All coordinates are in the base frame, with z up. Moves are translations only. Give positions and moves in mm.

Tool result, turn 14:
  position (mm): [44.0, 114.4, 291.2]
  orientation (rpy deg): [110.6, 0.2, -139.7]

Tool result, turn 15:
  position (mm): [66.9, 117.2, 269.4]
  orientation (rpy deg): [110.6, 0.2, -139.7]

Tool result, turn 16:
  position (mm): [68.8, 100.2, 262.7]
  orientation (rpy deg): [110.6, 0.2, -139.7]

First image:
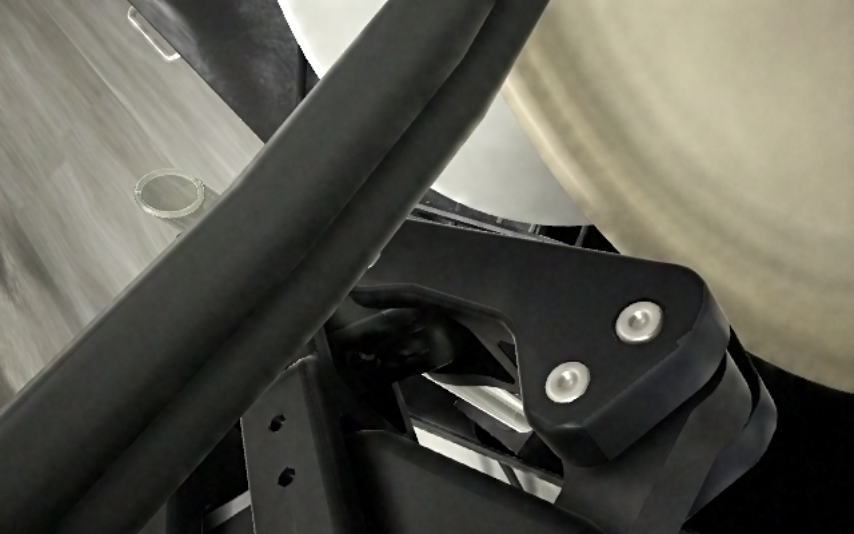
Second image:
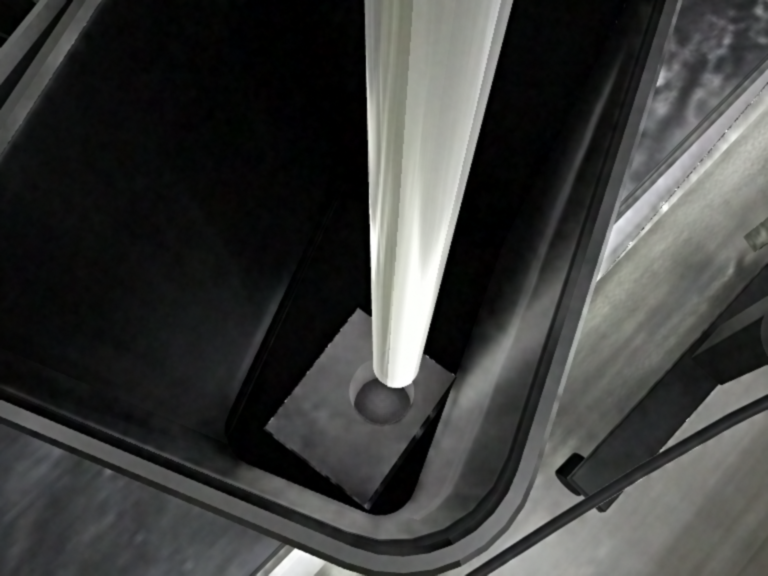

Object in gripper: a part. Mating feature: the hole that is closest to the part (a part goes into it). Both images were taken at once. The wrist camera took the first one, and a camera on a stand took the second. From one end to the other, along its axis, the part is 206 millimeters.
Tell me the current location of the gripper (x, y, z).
[68.8, 100.2, 262.7]
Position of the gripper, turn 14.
[44.0, 114.4, 291.2]
